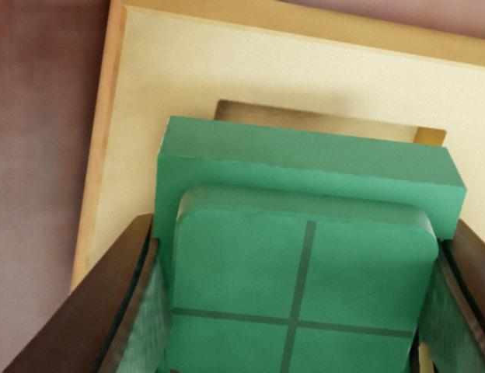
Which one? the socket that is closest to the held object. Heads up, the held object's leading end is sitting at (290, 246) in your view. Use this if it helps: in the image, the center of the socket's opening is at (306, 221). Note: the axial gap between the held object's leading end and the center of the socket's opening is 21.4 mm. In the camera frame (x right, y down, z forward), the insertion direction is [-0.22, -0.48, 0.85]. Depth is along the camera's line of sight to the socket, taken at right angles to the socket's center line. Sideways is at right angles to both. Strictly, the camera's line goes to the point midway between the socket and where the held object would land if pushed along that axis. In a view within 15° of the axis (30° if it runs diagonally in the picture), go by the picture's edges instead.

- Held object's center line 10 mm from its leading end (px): (292, 298)
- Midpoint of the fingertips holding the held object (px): (287, 258)
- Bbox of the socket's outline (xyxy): [171, 98, 447, 318]
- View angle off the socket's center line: 36°
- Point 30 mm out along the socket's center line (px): (376, 350)
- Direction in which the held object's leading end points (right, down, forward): [0.02, -0.49, 0.87]
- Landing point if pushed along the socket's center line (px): (252, 166)
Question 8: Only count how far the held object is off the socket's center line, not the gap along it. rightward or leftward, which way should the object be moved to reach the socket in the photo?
rightward
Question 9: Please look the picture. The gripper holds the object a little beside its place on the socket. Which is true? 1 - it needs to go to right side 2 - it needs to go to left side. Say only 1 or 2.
1
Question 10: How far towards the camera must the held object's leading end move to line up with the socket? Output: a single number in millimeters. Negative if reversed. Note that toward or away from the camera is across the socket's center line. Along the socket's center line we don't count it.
-13
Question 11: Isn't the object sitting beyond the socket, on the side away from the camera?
No
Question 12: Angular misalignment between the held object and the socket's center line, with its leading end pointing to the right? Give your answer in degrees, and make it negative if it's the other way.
13
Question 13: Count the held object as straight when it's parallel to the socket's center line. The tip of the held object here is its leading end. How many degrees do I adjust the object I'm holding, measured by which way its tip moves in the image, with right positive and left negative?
-13°
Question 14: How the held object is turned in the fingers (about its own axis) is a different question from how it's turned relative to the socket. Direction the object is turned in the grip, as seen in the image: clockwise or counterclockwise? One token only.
clockwise
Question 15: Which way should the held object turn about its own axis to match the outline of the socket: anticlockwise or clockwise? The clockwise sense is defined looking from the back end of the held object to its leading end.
Clockwise
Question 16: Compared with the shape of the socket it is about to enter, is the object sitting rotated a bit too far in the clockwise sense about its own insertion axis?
No
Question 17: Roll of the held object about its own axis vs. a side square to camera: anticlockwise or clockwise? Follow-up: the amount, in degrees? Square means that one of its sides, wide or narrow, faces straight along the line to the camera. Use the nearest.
10° clockwise
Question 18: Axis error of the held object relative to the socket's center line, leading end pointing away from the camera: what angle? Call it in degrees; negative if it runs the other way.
6
